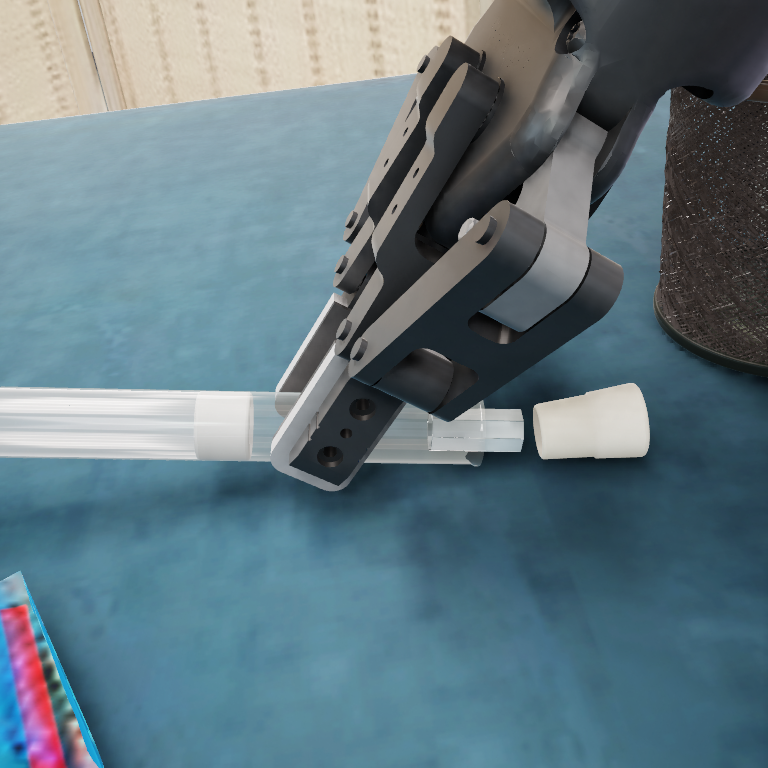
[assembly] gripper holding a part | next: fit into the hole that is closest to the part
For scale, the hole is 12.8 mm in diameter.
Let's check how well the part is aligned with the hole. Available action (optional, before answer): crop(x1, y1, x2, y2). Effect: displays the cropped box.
crop(340, 280, 600, 540)
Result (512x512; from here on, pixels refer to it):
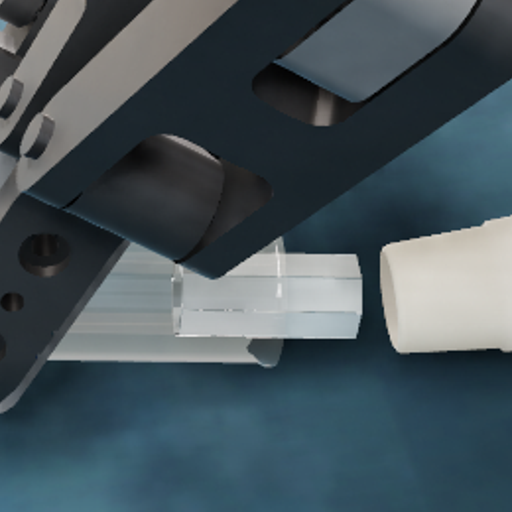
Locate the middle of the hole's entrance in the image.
x=389, y=299
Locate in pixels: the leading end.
x=352, y=297
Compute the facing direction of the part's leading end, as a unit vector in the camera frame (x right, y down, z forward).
[1.00, 0.02, 0.08]
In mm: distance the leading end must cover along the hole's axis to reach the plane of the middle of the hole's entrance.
4.0 mm
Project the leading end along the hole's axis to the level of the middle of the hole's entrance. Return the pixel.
x=380, y=293
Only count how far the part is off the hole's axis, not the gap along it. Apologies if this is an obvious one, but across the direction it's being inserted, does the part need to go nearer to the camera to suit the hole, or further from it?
nearer
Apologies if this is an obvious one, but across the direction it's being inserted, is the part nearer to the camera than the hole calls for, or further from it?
further
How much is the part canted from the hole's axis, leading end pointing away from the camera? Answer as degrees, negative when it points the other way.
+6
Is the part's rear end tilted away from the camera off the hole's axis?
no
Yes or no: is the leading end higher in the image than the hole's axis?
yes
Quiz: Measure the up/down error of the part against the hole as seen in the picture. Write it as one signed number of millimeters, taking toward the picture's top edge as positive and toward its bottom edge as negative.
+1.0 mm
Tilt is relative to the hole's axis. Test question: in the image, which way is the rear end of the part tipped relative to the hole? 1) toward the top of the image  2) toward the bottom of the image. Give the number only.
1
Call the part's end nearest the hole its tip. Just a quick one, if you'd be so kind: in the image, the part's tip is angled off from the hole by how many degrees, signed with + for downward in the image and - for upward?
+8°
